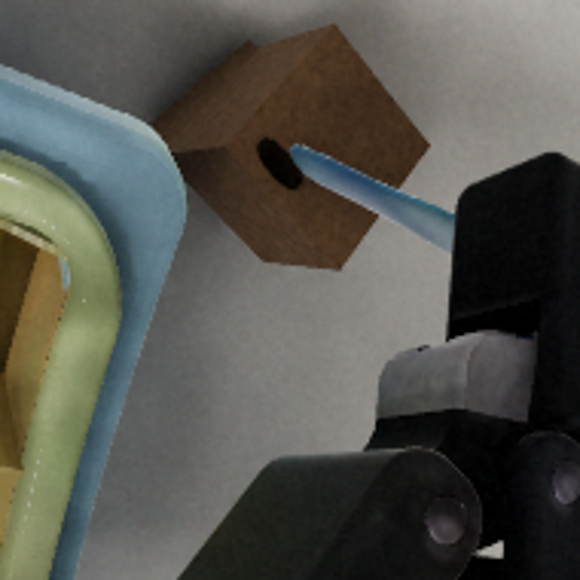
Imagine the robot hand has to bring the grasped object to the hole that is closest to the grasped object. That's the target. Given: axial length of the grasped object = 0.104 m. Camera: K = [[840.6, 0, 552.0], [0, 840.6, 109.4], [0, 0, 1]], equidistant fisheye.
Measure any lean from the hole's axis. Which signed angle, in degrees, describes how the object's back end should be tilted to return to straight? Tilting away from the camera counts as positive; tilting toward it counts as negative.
+7°
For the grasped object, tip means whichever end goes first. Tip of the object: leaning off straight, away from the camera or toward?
Away
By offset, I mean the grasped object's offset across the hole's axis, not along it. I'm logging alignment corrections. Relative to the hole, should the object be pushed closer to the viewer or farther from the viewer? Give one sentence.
It should be pushed farther from the viewer.
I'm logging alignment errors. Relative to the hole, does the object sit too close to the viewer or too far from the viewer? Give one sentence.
It sits too close to the viewer.
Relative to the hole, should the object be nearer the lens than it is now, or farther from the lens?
Farther
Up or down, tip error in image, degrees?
Up 14°
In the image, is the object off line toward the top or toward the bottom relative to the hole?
Toward the top
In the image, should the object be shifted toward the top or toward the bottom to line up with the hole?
Toward the bottom
